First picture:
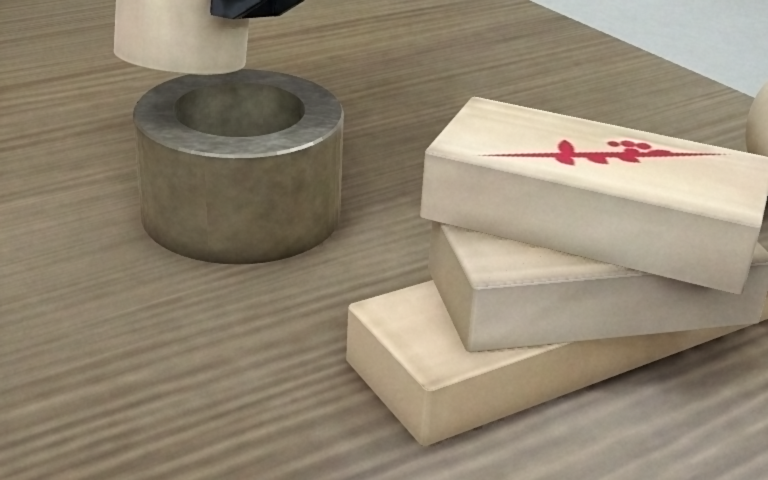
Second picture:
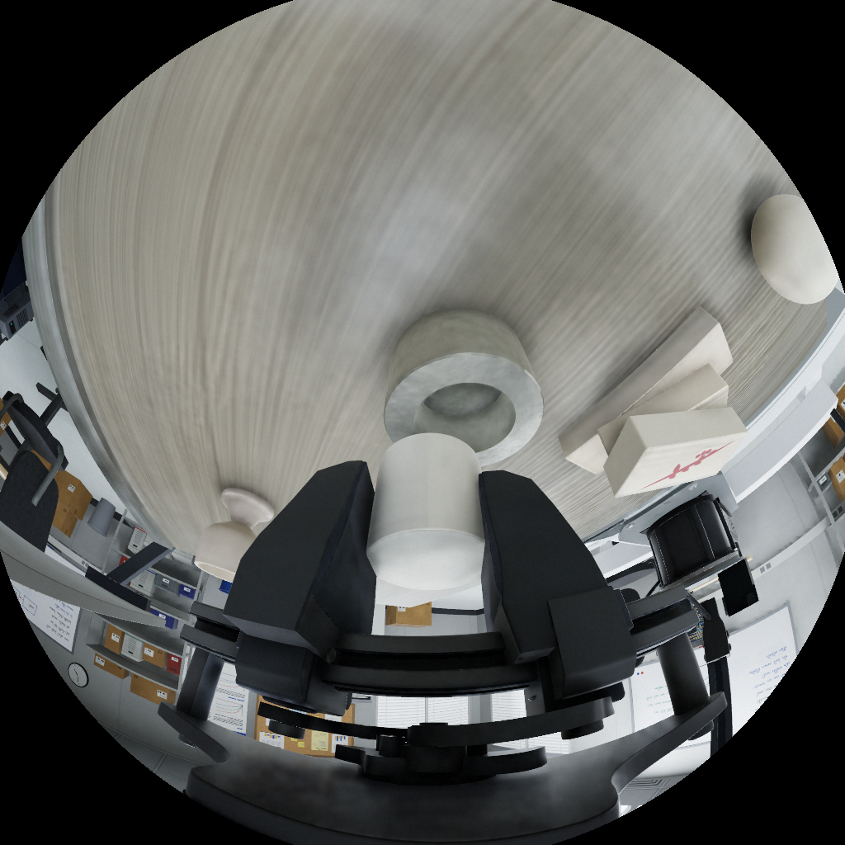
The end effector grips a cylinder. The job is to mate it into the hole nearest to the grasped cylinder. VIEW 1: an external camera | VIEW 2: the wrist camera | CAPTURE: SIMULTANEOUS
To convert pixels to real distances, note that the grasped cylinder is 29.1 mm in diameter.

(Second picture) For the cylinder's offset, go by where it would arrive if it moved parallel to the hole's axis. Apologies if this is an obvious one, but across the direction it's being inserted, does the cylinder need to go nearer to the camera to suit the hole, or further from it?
nearer
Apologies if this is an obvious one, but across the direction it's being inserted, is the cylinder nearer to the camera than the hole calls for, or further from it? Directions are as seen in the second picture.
further
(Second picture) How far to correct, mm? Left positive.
-11.2 mm
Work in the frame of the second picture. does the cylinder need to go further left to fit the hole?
no
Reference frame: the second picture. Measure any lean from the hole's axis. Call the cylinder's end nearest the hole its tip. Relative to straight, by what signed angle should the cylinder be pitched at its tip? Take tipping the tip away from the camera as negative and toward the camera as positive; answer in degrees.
+11°
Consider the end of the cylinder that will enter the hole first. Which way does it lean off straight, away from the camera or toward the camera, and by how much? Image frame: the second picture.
Away from the camera, 11°
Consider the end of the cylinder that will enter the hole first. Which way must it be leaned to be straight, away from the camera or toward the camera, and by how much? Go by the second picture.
Toward the camera, 11°
